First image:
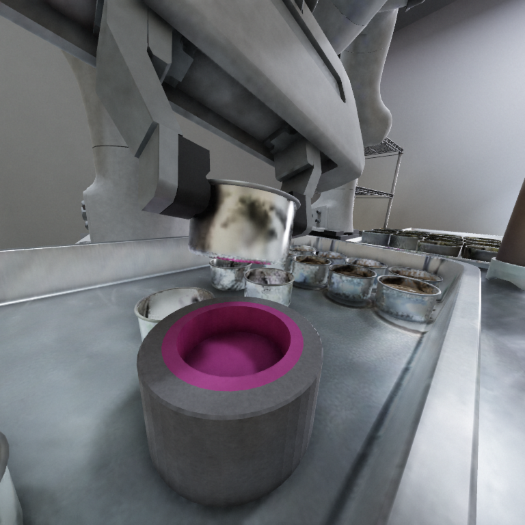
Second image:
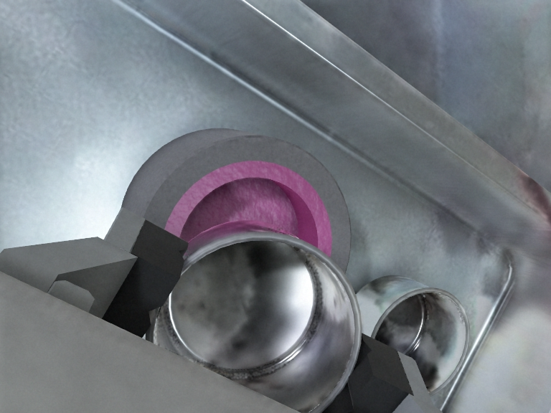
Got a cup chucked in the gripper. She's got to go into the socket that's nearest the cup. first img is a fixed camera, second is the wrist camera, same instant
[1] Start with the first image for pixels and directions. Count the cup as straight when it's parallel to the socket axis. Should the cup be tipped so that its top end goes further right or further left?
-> left
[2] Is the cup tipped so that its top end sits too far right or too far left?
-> right
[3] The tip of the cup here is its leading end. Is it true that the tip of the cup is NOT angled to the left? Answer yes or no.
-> no
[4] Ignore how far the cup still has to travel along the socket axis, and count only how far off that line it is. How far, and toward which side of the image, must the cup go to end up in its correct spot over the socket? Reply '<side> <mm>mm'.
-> left 1mm
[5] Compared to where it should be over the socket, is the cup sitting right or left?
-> right
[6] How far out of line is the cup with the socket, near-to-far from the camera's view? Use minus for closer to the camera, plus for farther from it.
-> +12 mm
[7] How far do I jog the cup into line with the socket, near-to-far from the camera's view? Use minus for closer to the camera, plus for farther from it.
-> -12 mm
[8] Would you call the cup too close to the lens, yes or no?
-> No
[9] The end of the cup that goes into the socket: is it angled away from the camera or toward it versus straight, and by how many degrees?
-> Toward the camera, 11°
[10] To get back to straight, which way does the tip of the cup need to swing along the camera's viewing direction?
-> Away from the camera
